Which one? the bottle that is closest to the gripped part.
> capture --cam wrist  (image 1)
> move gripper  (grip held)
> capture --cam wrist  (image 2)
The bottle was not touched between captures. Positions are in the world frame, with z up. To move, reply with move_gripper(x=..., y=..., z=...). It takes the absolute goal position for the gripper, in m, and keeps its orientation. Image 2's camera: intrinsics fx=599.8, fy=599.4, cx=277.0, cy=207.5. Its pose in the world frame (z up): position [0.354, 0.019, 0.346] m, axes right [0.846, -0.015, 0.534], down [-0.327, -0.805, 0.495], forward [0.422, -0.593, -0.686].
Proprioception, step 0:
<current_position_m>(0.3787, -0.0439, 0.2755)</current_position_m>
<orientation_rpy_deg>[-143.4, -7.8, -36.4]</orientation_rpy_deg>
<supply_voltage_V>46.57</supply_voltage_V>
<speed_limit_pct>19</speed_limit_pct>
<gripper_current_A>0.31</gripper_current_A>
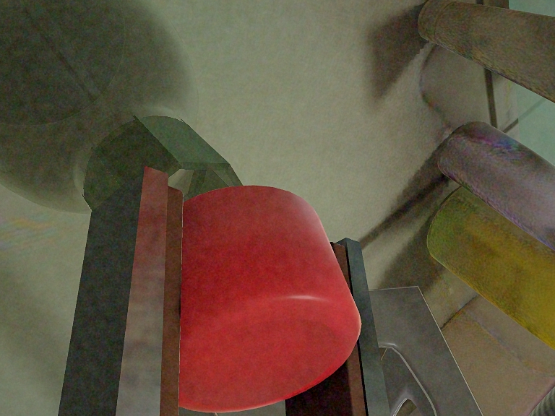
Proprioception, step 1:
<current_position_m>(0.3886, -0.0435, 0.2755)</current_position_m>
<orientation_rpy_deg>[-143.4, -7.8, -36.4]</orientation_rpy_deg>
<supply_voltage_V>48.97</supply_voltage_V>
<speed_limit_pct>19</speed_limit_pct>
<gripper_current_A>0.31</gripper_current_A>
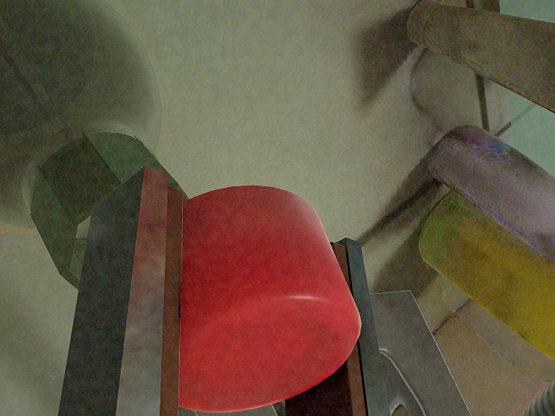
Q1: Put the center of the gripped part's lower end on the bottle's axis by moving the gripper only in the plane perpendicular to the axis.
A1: move_gripper(x=0.3759, y=-0.0449, z=0.2755)
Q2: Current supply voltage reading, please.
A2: 48.97 V
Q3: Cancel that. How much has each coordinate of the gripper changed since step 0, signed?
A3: (0.0099, 0.0004, 0.0000)
